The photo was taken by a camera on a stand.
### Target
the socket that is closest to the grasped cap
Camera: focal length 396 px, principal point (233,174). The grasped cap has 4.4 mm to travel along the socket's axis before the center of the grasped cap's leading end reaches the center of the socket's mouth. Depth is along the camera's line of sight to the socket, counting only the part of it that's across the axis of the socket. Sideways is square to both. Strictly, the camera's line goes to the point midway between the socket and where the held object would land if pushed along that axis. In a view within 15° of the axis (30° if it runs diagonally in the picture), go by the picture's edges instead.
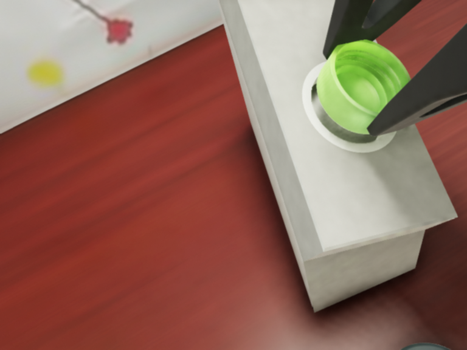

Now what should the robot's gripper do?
Tilt the grasped cap's back end 4° closer to the camera, pivoting on its leading end. Shift the grasped cap 1 mm right and 1 mm farther from the camera. Then slide it straight in.

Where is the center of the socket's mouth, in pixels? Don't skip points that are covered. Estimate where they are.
(351,103)

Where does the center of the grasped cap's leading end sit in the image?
(353,98)

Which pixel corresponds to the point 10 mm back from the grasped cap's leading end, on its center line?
(368,81)

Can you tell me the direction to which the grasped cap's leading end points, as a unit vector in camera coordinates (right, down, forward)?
[-0.25, 0.39, 0.88]

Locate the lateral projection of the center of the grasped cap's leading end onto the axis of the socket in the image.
(356,97)

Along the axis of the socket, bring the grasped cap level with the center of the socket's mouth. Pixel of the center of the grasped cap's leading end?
(347,104)

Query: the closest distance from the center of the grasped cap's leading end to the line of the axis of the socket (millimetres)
2
